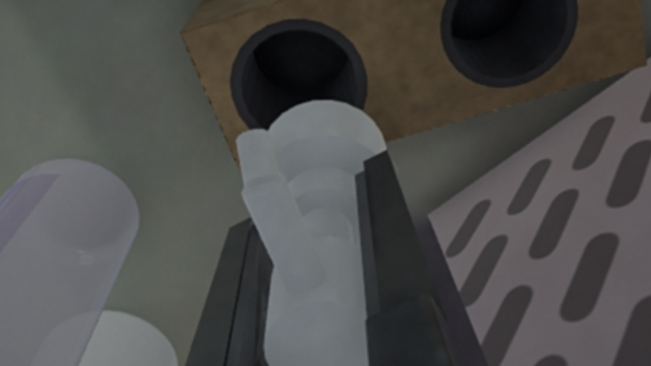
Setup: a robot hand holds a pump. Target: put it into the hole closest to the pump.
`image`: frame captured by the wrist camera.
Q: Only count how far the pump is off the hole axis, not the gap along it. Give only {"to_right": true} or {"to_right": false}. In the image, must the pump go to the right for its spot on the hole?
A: {"to_right": false}
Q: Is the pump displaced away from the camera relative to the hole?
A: Yes
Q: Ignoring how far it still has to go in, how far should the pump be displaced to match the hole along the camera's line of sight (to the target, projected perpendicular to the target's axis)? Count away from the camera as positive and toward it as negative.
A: -6.0 mm
